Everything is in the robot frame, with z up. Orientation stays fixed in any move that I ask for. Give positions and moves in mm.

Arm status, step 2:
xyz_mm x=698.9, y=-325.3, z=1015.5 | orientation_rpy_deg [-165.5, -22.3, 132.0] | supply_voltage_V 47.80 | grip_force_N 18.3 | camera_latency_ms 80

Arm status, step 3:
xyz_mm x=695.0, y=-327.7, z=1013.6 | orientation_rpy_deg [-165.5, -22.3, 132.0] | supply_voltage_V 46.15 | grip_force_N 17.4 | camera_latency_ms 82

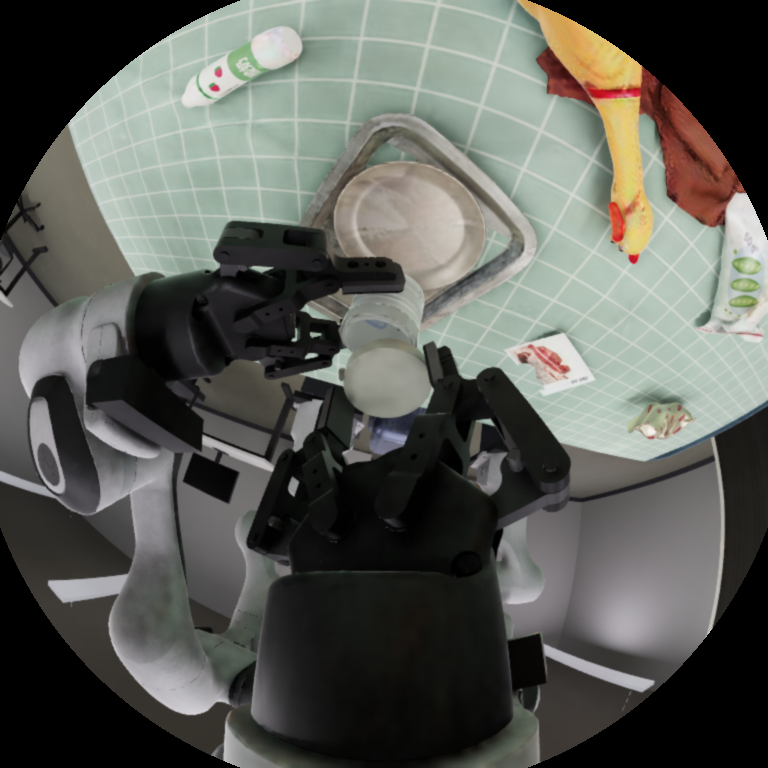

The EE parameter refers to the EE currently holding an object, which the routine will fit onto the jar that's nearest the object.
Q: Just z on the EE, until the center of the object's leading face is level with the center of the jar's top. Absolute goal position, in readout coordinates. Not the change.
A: x=695.0, y=-327.7, z=999.7
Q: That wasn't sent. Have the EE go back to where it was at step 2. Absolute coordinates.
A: x=698.9, y=-325.3, z=1015.5
